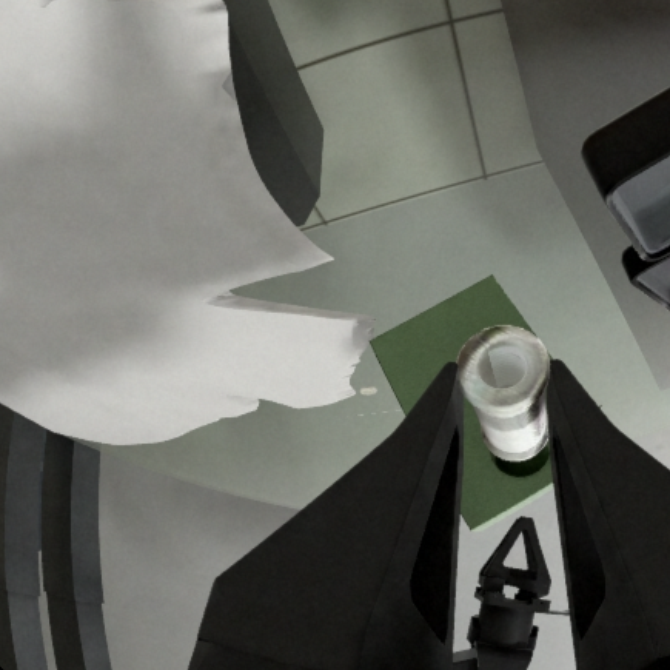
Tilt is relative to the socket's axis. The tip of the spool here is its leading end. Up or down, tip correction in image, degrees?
Up 4°
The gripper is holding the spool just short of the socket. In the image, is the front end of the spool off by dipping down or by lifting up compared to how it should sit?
down
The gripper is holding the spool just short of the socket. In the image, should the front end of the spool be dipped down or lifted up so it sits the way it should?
up
